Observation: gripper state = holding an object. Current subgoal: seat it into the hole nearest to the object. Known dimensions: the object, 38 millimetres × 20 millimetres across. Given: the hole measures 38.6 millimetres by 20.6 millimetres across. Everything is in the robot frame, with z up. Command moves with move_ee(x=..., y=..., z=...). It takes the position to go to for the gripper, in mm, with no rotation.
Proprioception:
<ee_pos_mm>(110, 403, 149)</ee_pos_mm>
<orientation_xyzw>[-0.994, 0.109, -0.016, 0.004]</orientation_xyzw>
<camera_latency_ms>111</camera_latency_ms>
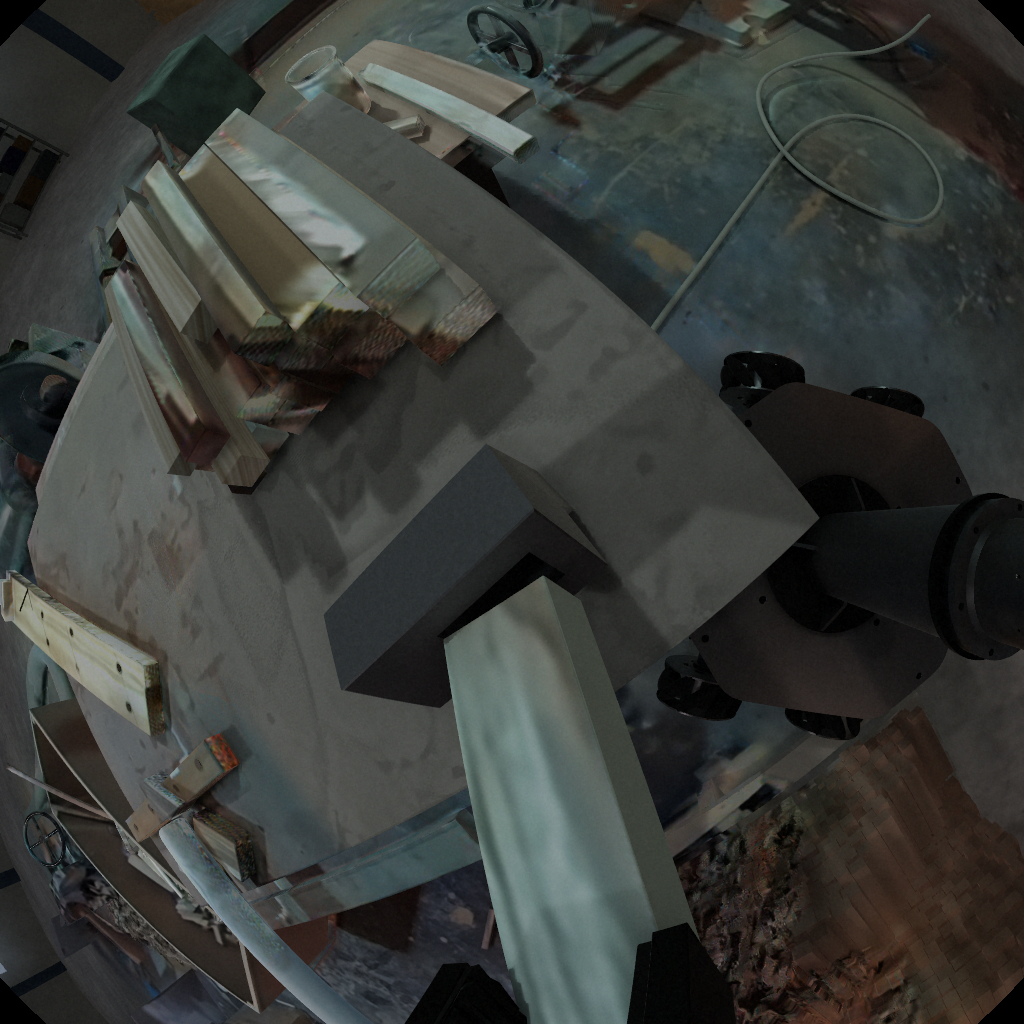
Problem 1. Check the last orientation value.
[-0.994, 0.109, -0.016, 0.004]

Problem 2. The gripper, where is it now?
(110, 403, 149)
